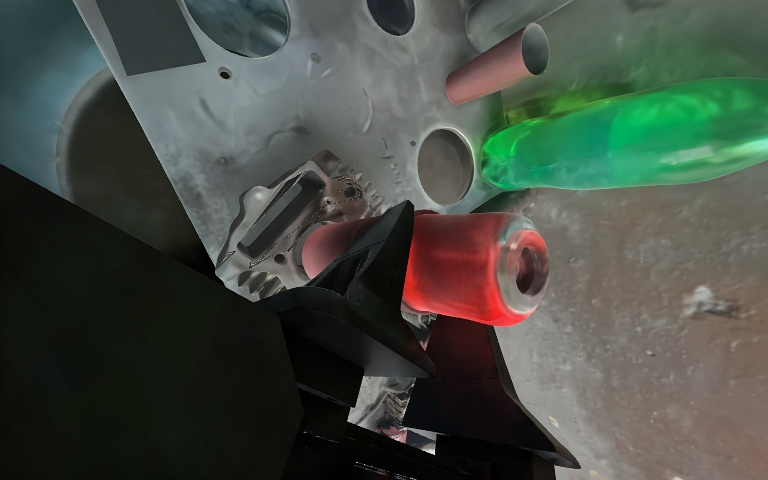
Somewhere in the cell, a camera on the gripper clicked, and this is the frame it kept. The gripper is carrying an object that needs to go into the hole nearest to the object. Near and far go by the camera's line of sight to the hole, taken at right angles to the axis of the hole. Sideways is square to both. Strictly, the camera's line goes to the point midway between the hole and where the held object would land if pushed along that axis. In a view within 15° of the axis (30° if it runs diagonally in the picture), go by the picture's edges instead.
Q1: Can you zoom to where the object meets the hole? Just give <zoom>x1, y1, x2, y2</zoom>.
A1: <zoom>280, 130, 630, 480</zoom>
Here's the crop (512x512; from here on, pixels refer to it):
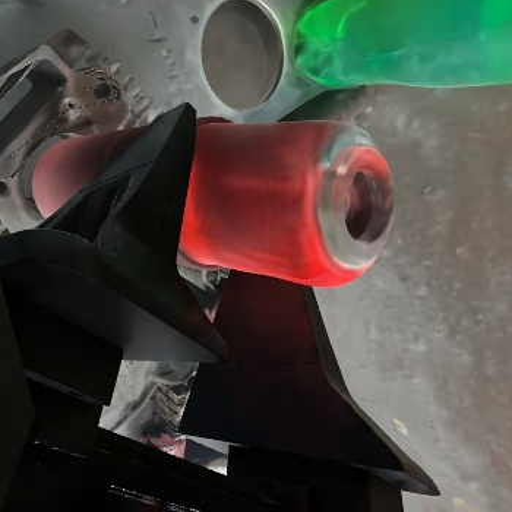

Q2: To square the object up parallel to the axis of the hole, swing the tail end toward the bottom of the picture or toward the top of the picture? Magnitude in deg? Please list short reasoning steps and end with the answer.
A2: Leading end at [77, 183]
50 mm back along its center line: [133, 187]
If it were straight, that would be at [120, 205]
The difference has a component of 22.0 px toward the top of the picture
At about 2.55 px/mm, that's 22.0 / 2.55 = 8.6 mm
Its tail end leans asin(8.6 / 50) = 10° that way, so its leading end points toward the bottom of the picture
Answer: 10 degrees down

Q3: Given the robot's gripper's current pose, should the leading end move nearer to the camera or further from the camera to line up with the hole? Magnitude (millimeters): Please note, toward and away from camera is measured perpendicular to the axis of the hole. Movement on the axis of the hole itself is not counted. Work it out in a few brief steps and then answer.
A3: Leading end at [77, 183], hole at [70, 180]
Gap along the axis ≈ 9.3 mm
Pushed straight in, it lands at [71, 180]
Its miss has a component of 1.0 px further from the camera
Scale that way ≈ 1.82 px/mm
Offset = 1.0 / 1.82 = 0.5 mm
Answer: 0.5 mm nearer

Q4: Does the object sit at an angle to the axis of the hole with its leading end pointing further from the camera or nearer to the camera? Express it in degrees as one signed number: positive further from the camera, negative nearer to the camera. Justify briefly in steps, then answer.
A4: Leading end at [77, 183]
50 mm back along its center line: [133, 187]
If it were straight, that would be at [120, 205]
The difference has a component of 4.1 px further from the camera
At about 2.22 px/mm, that's 4.1 / 2.22 = 1.8 mm
Its tail end leans asin(1.8 / 50) = 2° that way, so its leading end points nearer to the camera
Answer: -2

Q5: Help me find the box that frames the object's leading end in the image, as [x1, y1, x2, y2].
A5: [32, 137, 117, 230]

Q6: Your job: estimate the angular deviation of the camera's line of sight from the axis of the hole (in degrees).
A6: 21

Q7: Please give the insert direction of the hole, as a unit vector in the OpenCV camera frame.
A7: [-0.50, -0.12, 0.86]

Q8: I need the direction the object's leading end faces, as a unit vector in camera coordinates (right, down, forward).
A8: [-0.59, 0.02, 0.80]

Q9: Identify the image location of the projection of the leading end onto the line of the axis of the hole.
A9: [76, 183]
